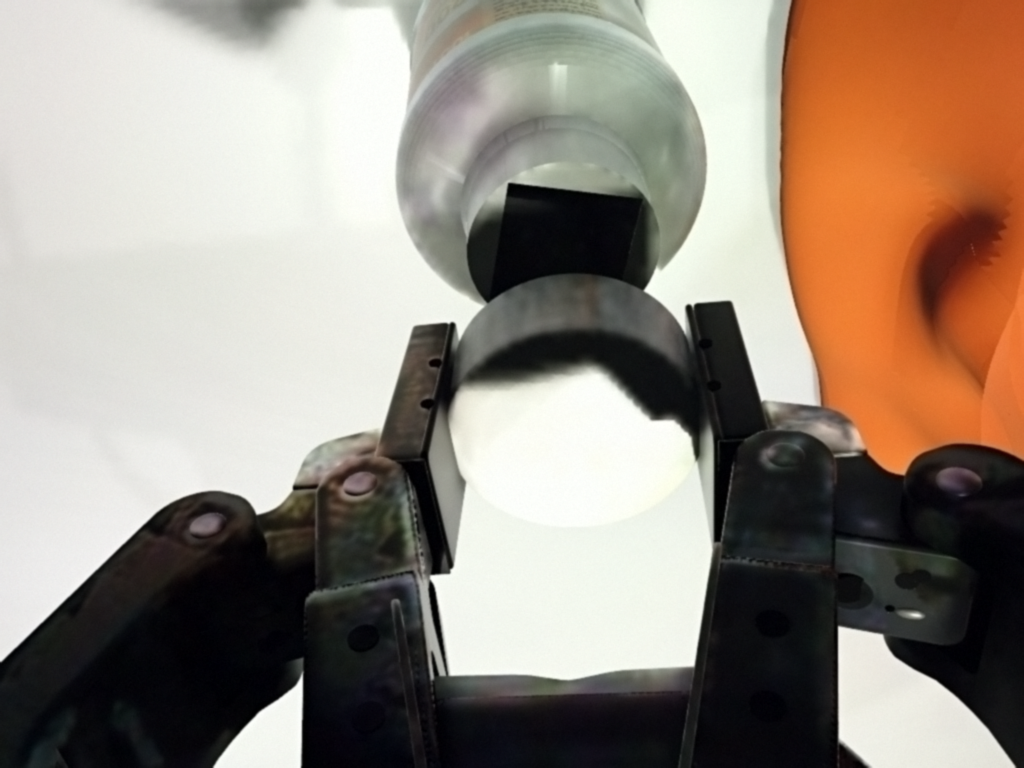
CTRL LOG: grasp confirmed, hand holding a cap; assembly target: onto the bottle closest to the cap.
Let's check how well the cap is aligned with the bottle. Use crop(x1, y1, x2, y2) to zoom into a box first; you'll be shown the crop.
crop(370, 60, 930, 620)
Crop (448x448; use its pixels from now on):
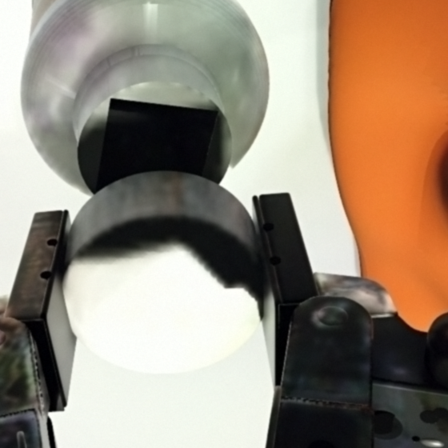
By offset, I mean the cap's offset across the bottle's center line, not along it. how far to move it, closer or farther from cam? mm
closer, 18.6 mm
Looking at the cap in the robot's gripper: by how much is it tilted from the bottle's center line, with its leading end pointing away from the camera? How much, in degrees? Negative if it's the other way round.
1.4
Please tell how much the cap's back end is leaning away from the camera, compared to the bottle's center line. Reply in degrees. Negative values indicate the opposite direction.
-1.4
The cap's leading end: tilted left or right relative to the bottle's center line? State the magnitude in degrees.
right, 4.0°
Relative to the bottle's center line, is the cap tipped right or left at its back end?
left
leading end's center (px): (161, 253)
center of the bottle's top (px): (155, 154)
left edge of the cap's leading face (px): (68, 265)
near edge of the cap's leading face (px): (147, 171)
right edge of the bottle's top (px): (232, 140)
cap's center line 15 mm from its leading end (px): (163, 301)
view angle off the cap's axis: 36.6°
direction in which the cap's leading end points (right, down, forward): [0.03, -0.60, 0.80]
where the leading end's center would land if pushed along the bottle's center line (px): (158, 230)
